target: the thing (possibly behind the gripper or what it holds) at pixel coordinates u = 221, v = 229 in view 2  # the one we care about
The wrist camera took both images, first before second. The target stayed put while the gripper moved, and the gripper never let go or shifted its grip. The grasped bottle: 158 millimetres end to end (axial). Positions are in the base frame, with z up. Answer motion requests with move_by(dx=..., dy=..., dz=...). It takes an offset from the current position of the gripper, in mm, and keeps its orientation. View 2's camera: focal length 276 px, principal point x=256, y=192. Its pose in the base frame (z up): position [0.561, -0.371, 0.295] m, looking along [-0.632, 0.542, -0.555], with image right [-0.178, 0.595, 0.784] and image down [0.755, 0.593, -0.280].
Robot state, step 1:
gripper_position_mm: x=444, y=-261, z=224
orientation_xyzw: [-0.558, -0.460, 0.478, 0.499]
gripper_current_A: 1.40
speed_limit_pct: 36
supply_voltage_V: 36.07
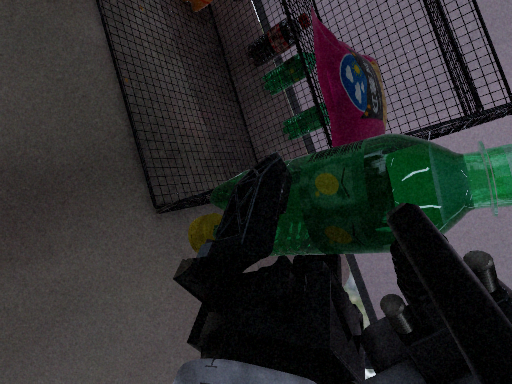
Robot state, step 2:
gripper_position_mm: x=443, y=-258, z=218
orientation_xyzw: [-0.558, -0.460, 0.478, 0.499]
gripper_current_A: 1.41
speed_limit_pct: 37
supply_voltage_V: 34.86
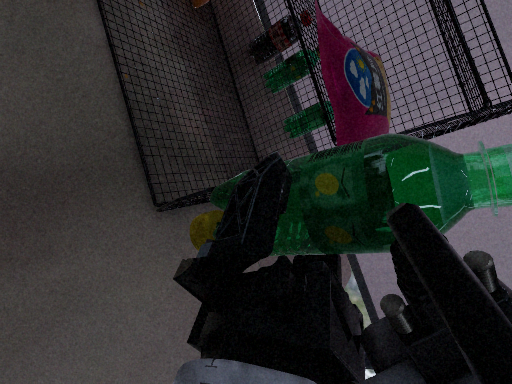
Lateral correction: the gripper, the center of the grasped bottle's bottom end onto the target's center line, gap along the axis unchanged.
move_by(dx=10, dy=-1, dz=0)
